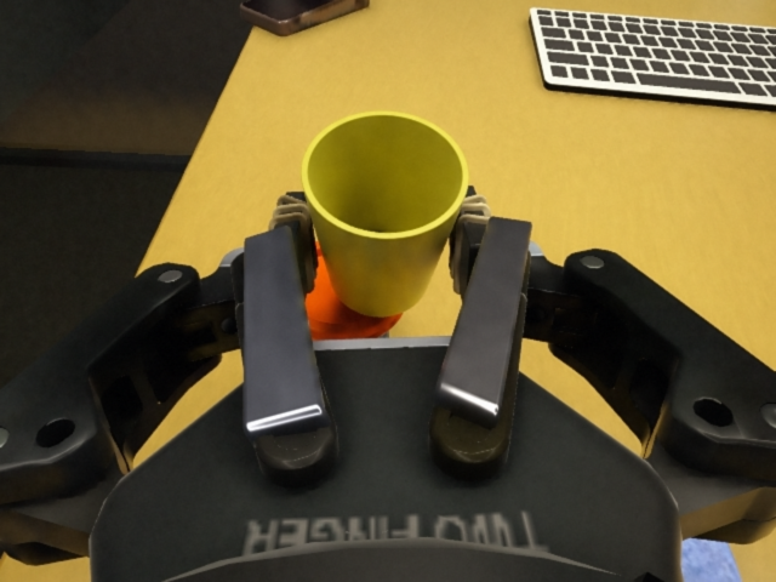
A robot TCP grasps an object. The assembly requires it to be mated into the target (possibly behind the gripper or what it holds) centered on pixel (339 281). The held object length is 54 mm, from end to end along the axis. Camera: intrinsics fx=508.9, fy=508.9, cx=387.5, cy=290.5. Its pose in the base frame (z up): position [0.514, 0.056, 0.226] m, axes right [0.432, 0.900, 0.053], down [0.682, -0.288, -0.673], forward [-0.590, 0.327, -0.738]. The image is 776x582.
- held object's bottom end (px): [379, 272]
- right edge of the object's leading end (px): [429, 273]
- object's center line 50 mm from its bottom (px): [384, 178]
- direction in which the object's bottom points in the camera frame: [-0.04, 0.49, 0.87]
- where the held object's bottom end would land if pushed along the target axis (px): [378, 287]
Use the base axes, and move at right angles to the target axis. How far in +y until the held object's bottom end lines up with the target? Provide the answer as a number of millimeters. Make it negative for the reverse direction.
-12
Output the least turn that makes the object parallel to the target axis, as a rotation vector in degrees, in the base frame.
[-6, -12, 0]
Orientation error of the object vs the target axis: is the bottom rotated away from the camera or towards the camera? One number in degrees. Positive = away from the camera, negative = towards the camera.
13.2
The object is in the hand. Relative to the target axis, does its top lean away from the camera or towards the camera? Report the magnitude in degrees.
towards, 13.2°
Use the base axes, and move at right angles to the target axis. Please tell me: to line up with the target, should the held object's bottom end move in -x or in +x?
-x
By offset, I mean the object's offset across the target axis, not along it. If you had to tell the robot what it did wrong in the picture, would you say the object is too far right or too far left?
I'd say it's too far right.
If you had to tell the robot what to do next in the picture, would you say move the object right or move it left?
I'd say move it left.
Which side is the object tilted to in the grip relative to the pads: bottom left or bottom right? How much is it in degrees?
left, 3.4°
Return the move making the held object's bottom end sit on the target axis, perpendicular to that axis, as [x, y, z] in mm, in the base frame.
[-8.5, -12.2, 0.0]
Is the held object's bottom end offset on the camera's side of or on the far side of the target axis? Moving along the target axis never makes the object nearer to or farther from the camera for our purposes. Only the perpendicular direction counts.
camera's side
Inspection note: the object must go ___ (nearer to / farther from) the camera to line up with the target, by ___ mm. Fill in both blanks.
Farther from, 3 mm
